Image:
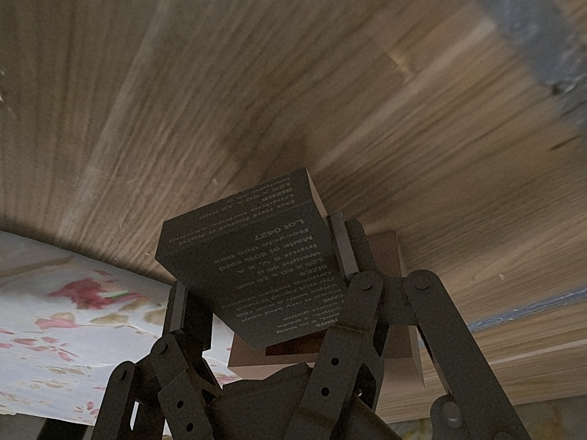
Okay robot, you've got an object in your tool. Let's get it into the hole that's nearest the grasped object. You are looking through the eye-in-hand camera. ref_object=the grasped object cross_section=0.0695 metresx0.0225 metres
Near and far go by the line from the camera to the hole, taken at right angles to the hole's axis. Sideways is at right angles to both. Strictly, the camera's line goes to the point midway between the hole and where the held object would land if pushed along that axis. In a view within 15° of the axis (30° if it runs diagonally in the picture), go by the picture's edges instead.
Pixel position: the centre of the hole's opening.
(319,333)
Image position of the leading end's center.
(306,316)
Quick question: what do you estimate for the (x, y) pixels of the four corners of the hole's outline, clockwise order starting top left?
(269,320), (375,309), (378,349), (264,356)
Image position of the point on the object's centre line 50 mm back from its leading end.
(271,268)
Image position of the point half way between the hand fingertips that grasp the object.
(265,249)
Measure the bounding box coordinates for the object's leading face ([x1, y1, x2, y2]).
[252, 283, 369, 351]
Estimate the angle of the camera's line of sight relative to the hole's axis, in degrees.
30 degrees
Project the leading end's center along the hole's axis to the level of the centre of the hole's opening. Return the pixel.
(317,330)
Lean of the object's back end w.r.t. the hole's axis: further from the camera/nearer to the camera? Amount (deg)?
further, 1 degree
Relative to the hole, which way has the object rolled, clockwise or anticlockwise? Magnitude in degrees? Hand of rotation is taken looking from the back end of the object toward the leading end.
anticlockwise, 12 degrees
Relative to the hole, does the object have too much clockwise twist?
No.
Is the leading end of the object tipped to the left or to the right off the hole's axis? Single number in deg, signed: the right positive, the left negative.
-1
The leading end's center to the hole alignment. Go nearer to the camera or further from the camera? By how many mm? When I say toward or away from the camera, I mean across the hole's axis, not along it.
nearer, 2.0 mm
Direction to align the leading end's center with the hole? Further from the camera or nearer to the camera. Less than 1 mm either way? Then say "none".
nearer
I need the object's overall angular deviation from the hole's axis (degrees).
2 degrees
